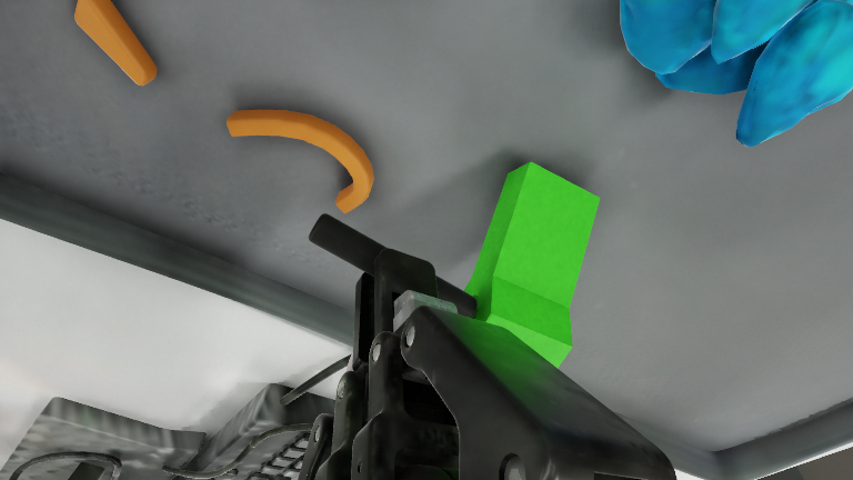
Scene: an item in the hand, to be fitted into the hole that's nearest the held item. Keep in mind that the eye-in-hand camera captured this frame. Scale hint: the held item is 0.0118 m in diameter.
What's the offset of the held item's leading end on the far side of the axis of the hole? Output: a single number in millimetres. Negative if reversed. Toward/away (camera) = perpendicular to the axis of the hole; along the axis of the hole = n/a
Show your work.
Leading end at (470, 312), hole at (470, 310)
Gap along the axis ≈ 2.3 mm
Pushed straight in, it lands at (475, 314)
Its miss has a component of 6.6 px closer to the camera
Scale that way ≈ 1.02 px/mm
Offset = 6.6 / 1.02 = 6.5 mm
=> -6.5
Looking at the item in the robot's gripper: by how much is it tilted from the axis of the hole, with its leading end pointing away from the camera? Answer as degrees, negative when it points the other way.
-2
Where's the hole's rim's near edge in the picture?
(476, 313)
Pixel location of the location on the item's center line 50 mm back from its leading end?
(358, 249)
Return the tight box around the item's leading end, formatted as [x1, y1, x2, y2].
[462, 299, 479, 325]
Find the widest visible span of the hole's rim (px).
35 px
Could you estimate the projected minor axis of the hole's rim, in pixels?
14 px
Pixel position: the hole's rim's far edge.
(463, 308)
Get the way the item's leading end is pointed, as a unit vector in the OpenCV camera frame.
[0.85, 0.49, 0.20]
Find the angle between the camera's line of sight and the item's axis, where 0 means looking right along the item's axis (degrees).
69 deg
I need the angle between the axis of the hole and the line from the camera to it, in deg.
67 deg
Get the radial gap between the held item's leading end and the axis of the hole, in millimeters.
6.5 mm
